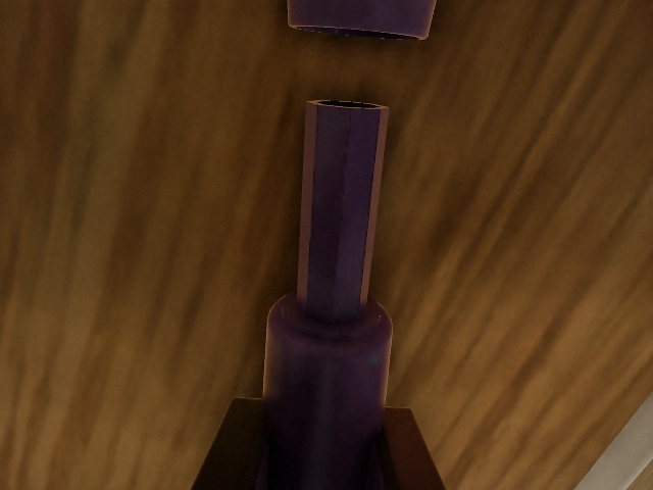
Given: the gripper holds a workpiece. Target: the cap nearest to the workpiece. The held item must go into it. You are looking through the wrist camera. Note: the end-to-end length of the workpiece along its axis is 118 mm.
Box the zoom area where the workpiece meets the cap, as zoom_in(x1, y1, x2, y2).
zoom_in(170, 0, 570, 400)
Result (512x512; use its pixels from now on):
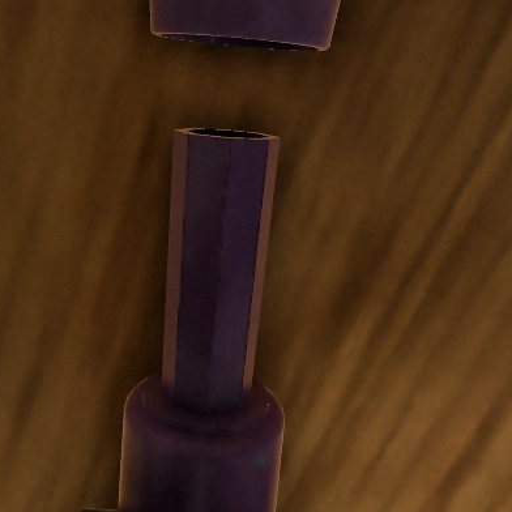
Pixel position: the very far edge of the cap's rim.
[238, 46]
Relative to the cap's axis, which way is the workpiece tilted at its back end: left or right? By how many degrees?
right, 1°
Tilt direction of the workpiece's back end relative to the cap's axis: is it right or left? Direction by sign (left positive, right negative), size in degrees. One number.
-1
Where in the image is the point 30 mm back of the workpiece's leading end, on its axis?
[202, 432]
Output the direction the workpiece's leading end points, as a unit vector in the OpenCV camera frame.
[0.07, -0.93, -0.37]
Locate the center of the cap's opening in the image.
[239, 42]
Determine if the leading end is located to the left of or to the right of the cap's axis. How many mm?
left, 0.2 mm
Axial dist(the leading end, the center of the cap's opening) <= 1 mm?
no
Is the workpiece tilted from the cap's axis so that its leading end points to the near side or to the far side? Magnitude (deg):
far side, 1°
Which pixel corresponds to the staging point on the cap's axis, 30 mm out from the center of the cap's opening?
[206, 360]
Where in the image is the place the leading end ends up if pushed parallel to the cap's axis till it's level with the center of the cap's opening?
[236, 40]
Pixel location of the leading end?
[227, 133]
